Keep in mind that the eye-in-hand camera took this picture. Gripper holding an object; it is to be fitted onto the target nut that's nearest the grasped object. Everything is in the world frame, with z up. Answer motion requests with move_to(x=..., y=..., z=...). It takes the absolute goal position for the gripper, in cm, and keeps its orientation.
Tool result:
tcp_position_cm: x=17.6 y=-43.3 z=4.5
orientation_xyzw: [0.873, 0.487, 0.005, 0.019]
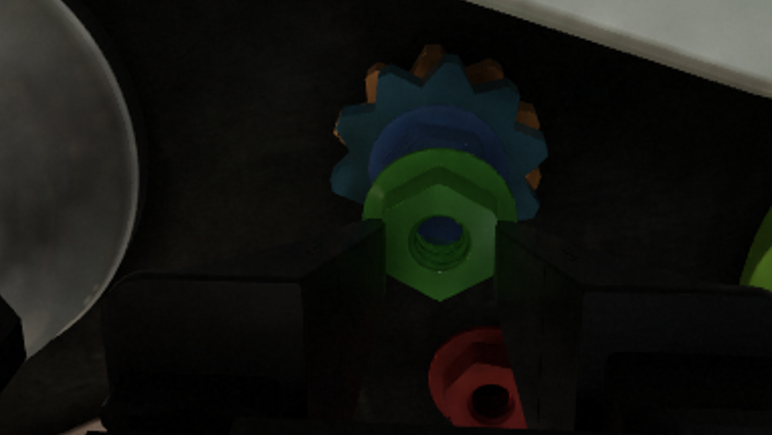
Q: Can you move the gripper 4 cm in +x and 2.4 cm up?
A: move_to(x=21.6, y=-43.3, z=6.9)
